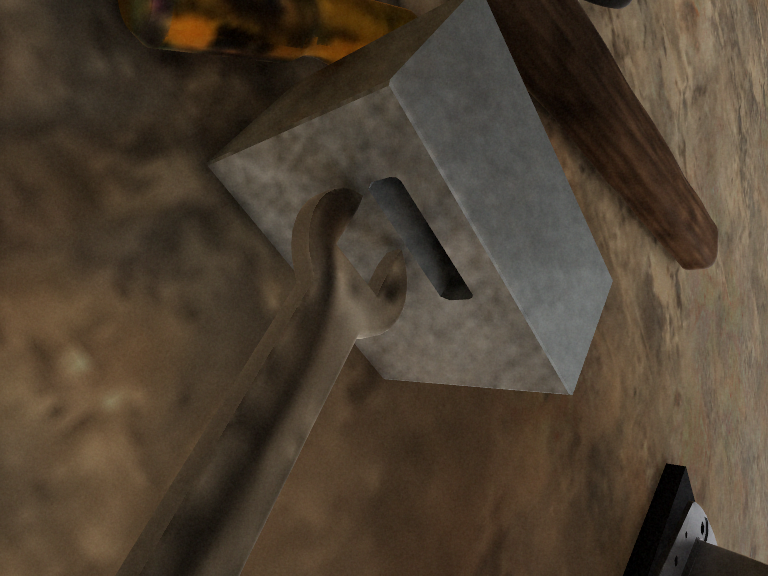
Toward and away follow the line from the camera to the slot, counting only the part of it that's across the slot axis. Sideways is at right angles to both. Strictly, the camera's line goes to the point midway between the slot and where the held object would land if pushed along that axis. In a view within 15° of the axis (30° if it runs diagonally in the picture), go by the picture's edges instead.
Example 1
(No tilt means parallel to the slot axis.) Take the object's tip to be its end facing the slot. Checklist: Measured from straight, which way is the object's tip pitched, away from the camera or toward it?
The tip is pitched 11° away from the camera.
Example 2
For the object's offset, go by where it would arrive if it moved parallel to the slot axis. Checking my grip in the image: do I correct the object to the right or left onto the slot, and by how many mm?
Right, 10 mm
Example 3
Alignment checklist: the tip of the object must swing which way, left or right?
right
